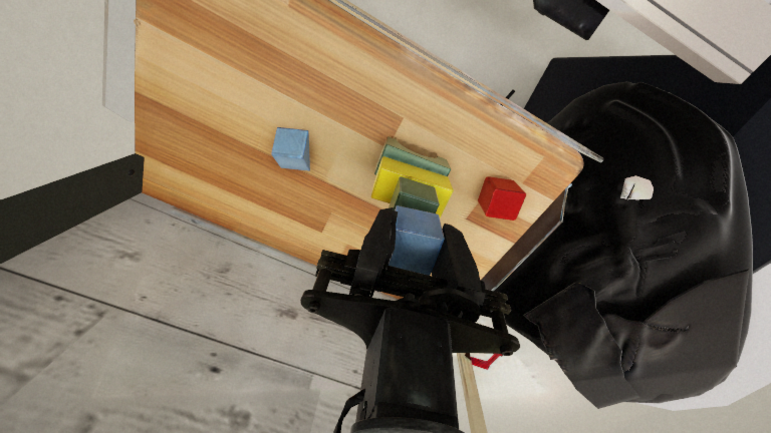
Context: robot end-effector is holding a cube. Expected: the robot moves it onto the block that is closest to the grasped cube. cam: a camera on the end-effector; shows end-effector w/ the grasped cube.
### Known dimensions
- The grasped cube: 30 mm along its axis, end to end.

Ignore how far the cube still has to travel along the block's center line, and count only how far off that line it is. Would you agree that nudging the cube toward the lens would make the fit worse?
No
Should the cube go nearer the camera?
Yes
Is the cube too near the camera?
No
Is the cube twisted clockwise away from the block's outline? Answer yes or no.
No
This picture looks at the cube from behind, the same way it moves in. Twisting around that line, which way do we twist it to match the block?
Clockwise.
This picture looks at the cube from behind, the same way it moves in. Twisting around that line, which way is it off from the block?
Counterclockwise.
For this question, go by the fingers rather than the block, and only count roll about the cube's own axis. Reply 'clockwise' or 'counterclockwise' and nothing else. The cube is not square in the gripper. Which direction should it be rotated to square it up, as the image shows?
clockwise
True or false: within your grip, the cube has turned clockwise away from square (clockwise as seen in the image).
False
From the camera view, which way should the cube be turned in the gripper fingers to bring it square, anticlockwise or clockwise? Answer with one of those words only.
clockwise
